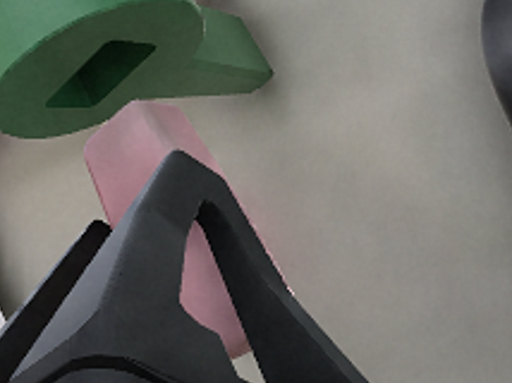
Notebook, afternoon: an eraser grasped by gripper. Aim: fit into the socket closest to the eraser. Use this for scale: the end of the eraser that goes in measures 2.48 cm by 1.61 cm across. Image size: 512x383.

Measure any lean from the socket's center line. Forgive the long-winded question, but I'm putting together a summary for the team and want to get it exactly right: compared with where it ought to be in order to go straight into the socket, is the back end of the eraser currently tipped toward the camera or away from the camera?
Toward
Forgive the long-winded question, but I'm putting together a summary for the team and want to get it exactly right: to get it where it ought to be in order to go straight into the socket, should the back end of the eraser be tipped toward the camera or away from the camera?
Away
